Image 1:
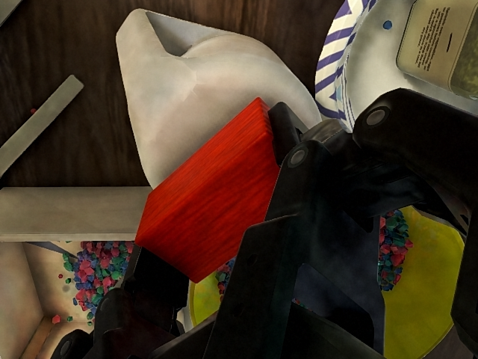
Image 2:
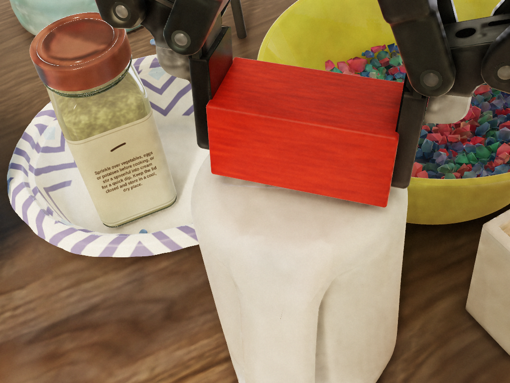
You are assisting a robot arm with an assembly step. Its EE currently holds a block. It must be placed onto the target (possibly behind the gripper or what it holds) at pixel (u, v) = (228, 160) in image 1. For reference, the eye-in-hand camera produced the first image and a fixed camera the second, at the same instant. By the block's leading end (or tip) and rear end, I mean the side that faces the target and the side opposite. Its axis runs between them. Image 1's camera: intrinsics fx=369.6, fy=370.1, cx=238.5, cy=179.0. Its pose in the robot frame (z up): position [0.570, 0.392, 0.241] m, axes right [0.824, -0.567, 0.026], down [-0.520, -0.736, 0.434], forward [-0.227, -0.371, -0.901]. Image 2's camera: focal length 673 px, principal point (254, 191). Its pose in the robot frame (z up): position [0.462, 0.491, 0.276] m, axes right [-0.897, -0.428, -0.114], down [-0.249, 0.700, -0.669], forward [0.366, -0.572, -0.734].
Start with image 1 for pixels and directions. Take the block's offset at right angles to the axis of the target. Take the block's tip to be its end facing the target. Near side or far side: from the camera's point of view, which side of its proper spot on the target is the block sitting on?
Far side
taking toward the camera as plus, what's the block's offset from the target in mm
-3.0 mm
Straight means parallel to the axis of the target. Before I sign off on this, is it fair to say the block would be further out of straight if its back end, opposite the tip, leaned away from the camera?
Yes
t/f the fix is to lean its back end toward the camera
true
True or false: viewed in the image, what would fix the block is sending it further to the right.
True
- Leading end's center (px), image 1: (226, 172)
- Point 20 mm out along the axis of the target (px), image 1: (229, 182)
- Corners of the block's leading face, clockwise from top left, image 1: (147, 194), (258, 94), (309, 148), (200, 233)
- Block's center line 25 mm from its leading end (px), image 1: (226, 210)
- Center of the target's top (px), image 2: (298, 174)
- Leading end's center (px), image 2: (306, 163)
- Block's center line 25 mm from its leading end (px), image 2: (308, 104)
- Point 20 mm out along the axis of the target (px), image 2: (294, 132)
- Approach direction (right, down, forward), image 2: [0.11, 0.67, 0.73]
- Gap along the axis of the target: 4.8 mm
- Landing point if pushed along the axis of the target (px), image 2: (306, 172)
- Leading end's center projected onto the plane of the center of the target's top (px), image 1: (226, 167)
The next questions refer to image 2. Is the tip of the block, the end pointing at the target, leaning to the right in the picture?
No
